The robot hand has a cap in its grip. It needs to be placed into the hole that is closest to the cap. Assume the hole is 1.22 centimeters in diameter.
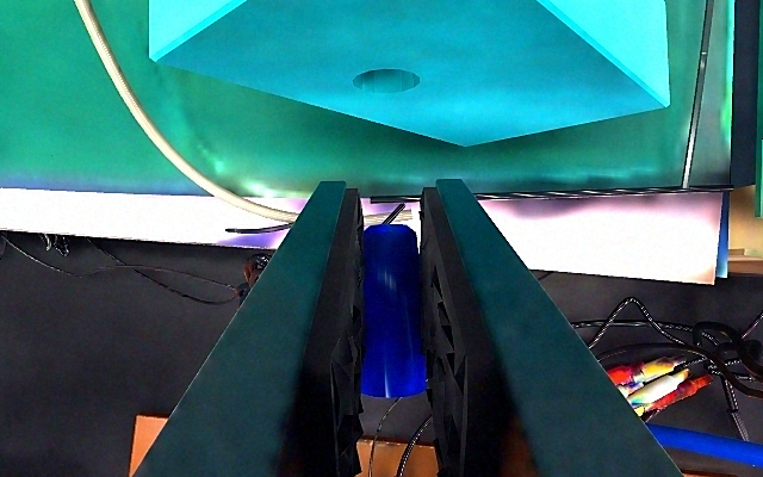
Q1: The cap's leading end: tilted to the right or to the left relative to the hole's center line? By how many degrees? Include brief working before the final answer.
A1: Leading end at [388, 225]
20 mm back along its center line: [391, 348]
If it were straight, that would be at [391, 349]
The difference has a component of 0.2 px to the left
At about 6.21 px/mm, that's 0.2 / 6.21 = 0.0 mm
Its rear end leans asin(0.0 / 20) = 0° that way
Answer: 0°
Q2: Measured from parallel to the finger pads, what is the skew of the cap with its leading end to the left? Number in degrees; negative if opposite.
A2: 0
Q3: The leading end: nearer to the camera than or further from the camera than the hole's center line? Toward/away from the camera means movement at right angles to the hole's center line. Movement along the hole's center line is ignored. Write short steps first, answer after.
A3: Leading end at [388, 225], hole at [386, 81]
Gap along the axis ≈ 26.2 mm
Pushed straight in, it lands at [385, 66]
Its miss has a component of 15.8 px nearer to the camera
Scale that way ≈ 2.16 px/mm
Offset = 15.8 / 2.16 = 7.3 mm
Answer: Nearer
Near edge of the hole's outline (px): [386, 68]
